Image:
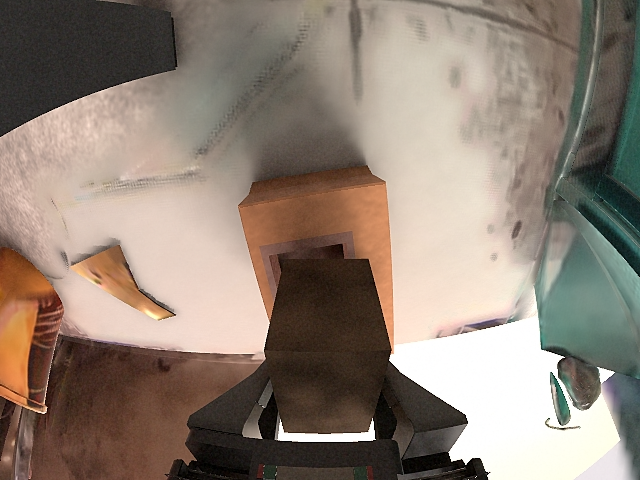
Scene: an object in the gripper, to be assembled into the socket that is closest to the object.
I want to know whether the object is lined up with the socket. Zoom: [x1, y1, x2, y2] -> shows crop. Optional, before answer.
[230, 220, 460, 450]
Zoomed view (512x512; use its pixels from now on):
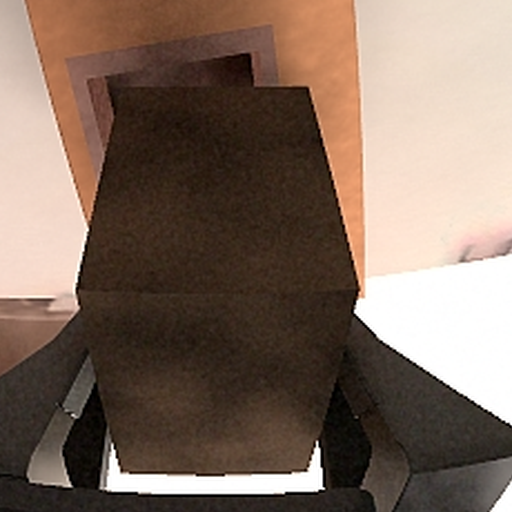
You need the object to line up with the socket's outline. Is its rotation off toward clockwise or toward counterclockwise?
It's off toward clockwise.
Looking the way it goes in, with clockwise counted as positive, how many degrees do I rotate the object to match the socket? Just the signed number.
-8
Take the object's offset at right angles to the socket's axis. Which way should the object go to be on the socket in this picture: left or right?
left
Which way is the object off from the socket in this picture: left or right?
right
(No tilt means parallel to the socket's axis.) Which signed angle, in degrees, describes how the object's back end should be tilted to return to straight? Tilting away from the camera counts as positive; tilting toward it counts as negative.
-6°
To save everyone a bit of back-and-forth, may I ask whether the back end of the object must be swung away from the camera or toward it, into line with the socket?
Toward
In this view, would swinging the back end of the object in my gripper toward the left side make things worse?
Yes
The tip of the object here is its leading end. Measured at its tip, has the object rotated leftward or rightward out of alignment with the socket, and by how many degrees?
Rightward, 4°
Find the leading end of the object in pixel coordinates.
x=214, y=200
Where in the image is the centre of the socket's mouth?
x=194, y=181
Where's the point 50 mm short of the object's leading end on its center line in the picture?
x=215, y=333
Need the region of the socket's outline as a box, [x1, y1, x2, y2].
[85, 50, 284, 285]
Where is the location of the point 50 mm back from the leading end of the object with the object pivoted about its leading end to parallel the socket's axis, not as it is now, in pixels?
x=230, y=319
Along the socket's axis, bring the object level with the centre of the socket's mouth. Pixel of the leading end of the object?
x=211, y=182
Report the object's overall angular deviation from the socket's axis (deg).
7 degrees
